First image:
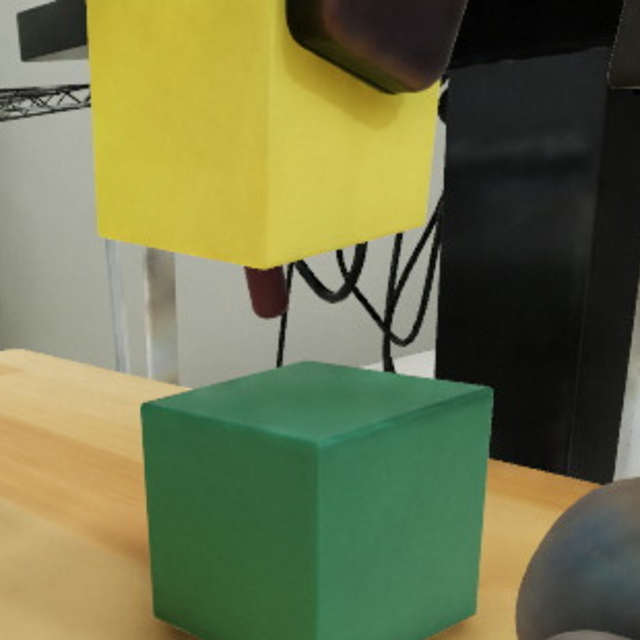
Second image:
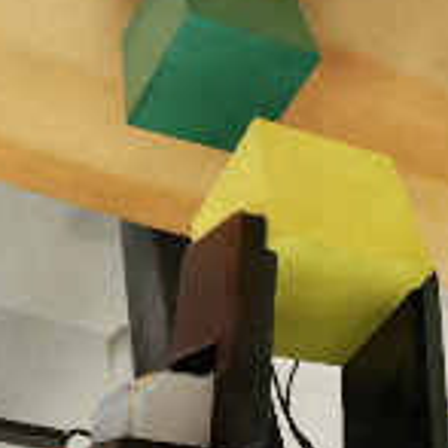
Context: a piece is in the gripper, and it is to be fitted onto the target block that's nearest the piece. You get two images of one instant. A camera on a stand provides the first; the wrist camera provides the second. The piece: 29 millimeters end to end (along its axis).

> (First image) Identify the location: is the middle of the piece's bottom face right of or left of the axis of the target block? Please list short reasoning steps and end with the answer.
Leading end at (258, 232), target block at (311, 394)
Gap along the axis ≈ 17.3 mm
Pushed straight on, it lands at (260, 371)
Its miss has a component of 51.0 px left
Scale that way ≈ 8.18 px/mm
Offset = 51.0 / 8.18 = 6.2 mm
Answer: left
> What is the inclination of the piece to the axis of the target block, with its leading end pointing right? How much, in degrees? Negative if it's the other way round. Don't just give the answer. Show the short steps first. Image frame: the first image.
Leading end at (258, 232)
20 mm back along its center line: (263, 50)
If it were straight, that would be at (255, 51)
The difference has a component of 8.1 px right
At about 8.81 px/mm, that's 8.1 / 8.81 = 0.9 mm
Its back end leans asin(0.9 / 20) = 3° that way, so its leading end points left
Answer: -3
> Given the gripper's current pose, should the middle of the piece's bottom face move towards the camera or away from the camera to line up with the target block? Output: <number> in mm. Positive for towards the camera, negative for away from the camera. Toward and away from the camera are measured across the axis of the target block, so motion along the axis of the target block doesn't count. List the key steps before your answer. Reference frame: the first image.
The first image: leading end at (258, 232), target block at (311, 394)
The second image: leading end at (290, 192), target block at (223, 93)
Let g be the gap along the axis, d the offset away from the first image's camera, and s the offset to the right in the first image
s ≈ -6.2 mm
In the first image it looks 20.1 mm out along the axis: 0.97 g + 0.23 d + 0.01 s = 20.1
In the second image it looks 21.4 mm out along the axis: 0.66 g + 0.74 d + 0.1 s = 21.4
Solving: g = 17.4 mm, d = 14.2 mm
Answer: 14.2
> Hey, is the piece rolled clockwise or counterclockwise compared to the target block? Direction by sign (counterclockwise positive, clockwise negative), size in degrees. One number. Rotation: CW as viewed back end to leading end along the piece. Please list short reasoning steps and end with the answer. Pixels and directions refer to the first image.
Across its leading end, its midline runs from (178, 219) to (350, 247)
Matched to the target block, that would run from (181, 218) to (347, 248)
So it's rolled about 2° counterclockwise
Answer: 2
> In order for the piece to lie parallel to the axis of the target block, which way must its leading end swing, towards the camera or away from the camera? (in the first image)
towards
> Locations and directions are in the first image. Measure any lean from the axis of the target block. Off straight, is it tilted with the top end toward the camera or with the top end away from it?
Top toward
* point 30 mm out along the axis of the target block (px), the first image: (312, 113)
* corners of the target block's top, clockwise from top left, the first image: (135, 402), (306, 358), (498, 386), (318, 443)
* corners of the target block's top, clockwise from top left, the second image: (188, 12), (324, 57), (253, 160), (123, 126)
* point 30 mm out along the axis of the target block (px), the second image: (250, 208)
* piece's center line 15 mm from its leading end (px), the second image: (302, 248)
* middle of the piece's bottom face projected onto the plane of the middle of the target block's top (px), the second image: (272, 130)
